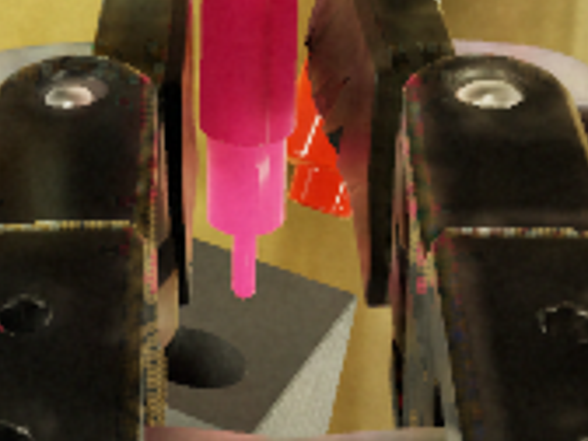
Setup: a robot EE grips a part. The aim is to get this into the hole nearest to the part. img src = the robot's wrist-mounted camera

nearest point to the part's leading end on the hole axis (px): x=202, y=293
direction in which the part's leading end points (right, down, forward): [0.00, 0.95, 0.30]
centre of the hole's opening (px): x=189, y=356
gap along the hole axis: 0.0072 m
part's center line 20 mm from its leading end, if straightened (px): x=281, y=119
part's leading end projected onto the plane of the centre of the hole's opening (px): x=230, y=358
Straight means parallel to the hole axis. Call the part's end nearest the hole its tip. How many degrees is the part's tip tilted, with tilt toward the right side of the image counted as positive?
10°
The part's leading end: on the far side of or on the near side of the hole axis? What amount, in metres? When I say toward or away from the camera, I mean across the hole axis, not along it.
0.0016 m to the far side
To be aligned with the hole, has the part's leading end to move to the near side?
yes
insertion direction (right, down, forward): [-0.19, 0.96, 0.18]
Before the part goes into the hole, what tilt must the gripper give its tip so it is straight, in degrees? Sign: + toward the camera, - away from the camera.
+8°
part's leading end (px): x=244, y=296
